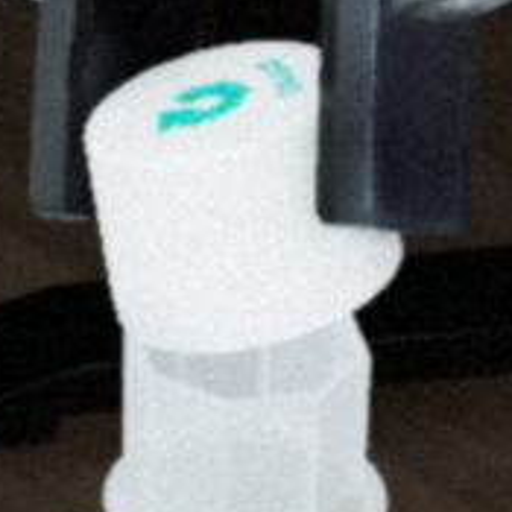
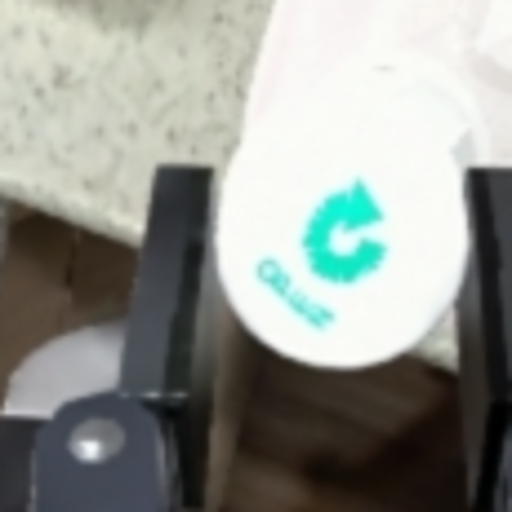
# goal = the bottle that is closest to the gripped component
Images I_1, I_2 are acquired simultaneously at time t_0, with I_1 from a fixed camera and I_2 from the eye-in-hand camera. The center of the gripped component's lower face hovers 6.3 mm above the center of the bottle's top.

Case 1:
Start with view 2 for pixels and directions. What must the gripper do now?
Tilt the gripped component's rear end 17° to the left and 2° toward the bottom of the picture, pivoting on its leading end. Move the gripped component 2.6 mm toward the top of the picture. Then guide it straight on.
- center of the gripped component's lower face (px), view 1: (261, 283)
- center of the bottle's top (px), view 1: (247, 340)
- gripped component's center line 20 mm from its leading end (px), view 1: (217, 124)
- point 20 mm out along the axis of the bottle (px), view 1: (252, 188)
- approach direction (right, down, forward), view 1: [-0.08, 0.81, 0.59]
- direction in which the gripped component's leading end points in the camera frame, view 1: [0.20, 0.84, 0.50]
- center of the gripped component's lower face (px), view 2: (343, 207)
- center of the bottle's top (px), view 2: (356, 179)
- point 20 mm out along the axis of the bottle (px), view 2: (314, 214)
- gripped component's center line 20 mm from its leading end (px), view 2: (345, 244)
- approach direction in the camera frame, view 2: [0.28, -0.26, 0.92]
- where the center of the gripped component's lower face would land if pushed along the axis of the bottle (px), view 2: (355, 196)
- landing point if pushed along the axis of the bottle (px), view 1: (259, 330)
